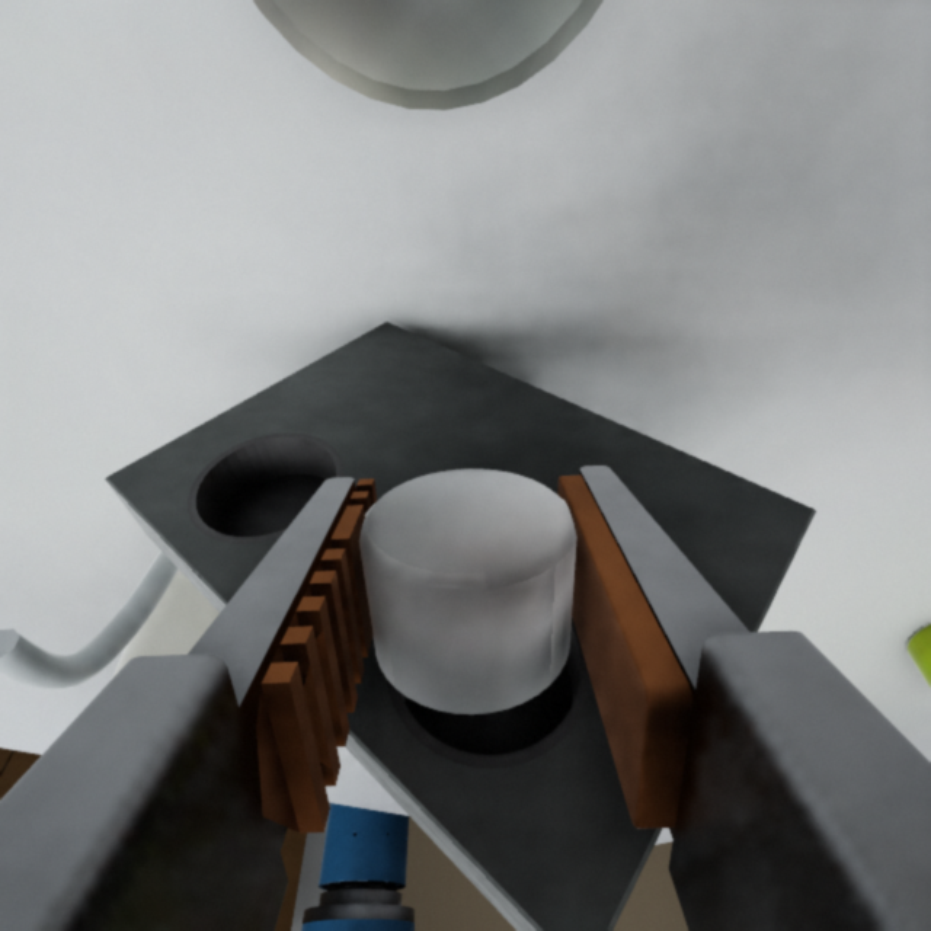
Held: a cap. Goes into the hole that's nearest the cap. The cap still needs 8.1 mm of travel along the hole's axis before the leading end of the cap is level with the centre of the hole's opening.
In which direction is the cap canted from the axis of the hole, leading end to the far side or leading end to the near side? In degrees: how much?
near side, 19°
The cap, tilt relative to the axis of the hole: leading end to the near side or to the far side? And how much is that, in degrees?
near side, 19°
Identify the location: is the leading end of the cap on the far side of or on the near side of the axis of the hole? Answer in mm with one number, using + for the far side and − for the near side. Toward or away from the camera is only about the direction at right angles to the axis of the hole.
-0.6
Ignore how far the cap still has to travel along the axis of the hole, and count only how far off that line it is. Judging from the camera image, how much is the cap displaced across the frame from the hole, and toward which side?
2.1 mm toward the left
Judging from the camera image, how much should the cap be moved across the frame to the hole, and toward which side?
2.1 mm toward the right
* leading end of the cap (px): [472, 631]
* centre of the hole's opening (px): [487, 654]
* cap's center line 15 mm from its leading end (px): [468, 537]
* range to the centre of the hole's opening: 8.1 cm
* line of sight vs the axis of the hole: 25°
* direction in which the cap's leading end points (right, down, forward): [0.04, 0.90, 0.43]
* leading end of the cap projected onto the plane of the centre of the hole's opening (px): [473, 658]
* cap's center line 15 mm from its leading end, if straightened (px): [468, 567]
